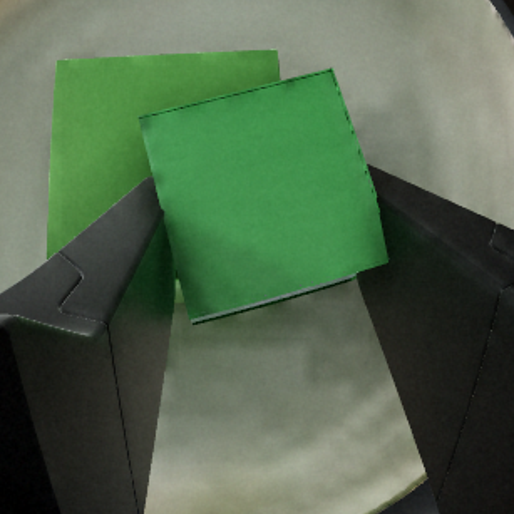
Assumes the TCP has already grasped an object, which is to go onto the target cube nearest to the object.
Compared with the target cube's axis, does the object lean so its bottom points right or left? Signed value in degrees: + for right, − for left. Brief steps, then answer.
Bottom at [252, 225]
30 mm back along its center line: [266, 188]
If it were straight, that would be at [256, 182]
The difference has a component of 10.5 px right
At about 6.91 px/mm, that's 10.5 / 6.91 = 1.5 mm
Its tail end leans asin(1.5 / 30) = 3° that way, so its bottom points left
Answer: -3
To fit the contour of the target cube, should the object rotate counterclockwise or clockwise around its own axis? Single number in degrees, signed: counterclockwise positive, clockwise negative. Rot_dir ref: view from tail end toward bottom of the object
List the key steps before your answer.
Across its bottom, its midline runs from [172, 246] to [329, 204]
Matched to the target cube, that would run from [169, 227] to [332, 222]
So it's rolled about 13° counterclockwise
Answer: -13
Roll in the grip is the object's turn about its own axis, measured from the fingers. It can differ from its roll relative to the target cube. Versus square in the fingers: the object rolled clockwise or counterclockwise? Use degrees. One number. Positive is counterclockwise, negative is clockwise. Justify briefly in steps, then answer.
Across its bottom, its midline runs from [172, 246] to [329, 204]
Square in the fingers, that would run from [169, 229] to [332, 220]
So it's rolled about 12° counterclockwise
Answer: 12
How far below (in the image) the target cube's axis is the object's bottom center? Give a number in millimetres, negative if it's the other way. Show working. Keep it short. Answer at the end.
Bottom at [252, 225], target cube at [165, 160]
Gap along the axis ≈ 5.4 mm
Pushed straight on, it lands at [251, 231]
Its miss has a component of 72.7 px down in the image
Scale that way ≈ 4.83 px/mm
Offset = 72.7 / 4.83 = 15.1 mm
Answer: 15.1
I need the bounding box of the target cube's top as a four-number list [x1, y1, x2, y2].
[43, 47, 294, 281]
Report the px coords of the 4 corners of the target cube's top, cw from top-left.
[56, 58], [278, 47], [294, 276], [43, 281]
